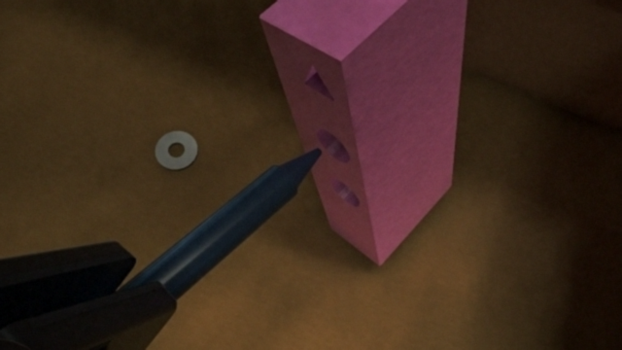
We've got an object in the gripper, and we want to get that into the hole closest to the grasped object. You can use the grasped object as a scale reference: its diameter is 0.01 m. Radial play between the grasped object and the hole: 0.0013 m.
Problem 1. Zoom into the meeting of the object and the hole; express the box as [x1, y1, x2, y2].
[220, 30, 440, 250]
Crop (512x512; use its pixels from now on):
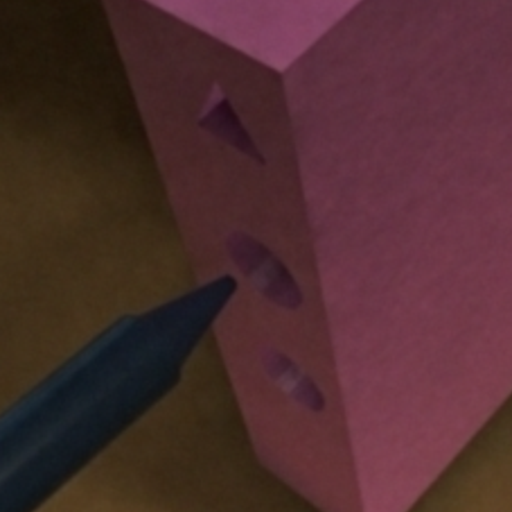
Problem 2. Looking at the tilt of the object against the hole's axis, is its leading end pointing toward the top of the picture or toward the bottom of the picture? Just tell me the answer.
down
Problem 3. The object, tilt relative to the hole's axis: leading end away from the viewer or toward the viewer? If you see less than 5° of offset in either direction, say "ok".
away
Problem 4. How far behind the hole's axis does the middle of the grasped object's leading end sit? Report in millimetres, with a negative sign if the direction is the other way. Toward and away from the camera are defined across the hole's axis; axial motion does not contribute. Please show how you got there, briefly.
Leading end at (232, 280), hole at (263, 270)
Gap along the axis ≈ 5.3 mm
Pushed straight in, it lands at (262, 251)
Its miss has a component of 12.4 px toward the viewer
Scale that way ≈ 3.01 px/mm
Offset = 12.4 / 3.01 = 4.1 mm
So: -4.1
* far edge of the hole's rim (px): (250, 283)
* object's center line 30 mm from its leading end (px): (46, 438)
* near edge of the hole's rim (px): (277, 257)
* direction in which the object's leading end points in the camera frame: [0.66, -0.57, 0.49]
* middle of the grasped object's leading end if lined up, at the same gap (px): (234, 299)
